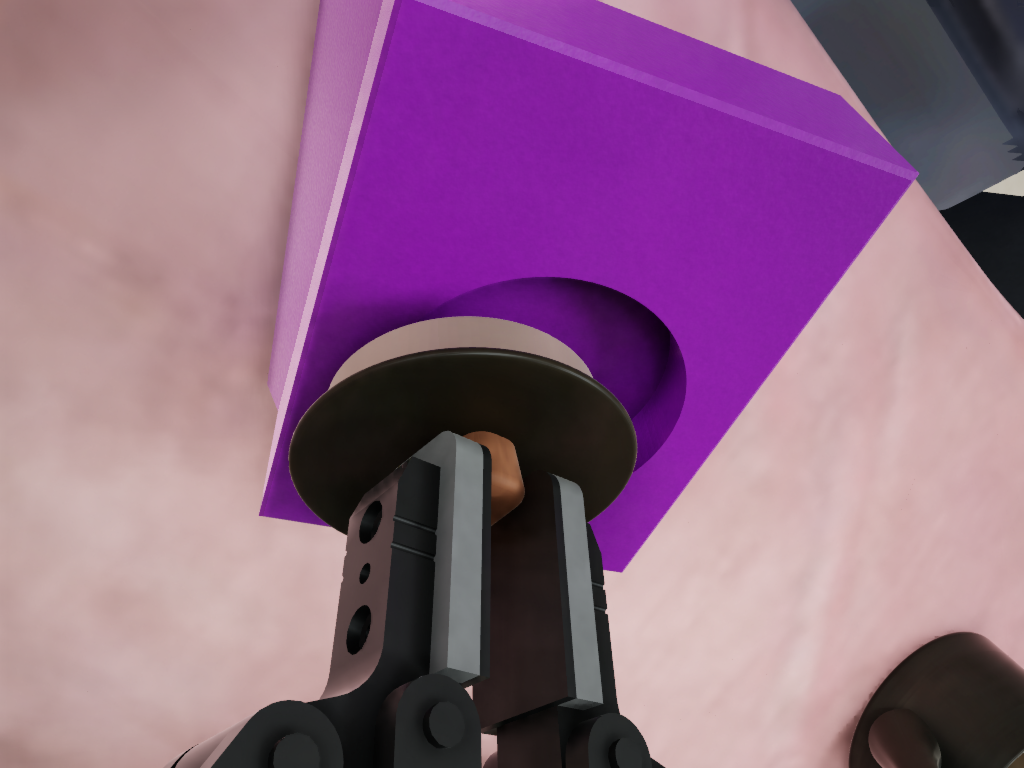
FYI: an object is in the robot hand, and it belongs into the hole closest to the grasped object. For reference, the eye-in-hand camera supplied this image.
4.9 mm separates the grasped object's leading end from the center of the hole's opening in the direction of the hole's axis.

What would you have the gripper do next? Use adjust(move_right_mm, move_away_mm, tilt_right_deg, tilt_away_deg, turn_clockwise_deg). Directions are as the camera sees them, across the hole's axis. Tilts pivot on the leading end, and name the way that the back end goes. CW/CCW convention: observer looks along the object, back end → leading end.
adjust(13.0, 5.6, 1, -7, 0)
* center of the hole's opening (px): (531, 407)
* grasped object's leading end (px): (463, 412)
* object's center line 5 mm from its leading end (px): (464, 433)
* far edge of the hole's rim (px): (539, 507)
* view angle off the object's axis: 50 degrees
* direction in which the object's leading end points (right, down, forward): [-0.07, -0.75, 0.66]
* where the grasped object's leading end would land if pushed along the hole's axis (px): (462, 394)
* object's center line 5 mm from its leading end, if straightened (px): (464, 431)
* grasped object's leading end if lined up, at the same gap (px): (534, 425)
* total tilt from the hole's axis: 7 degrees
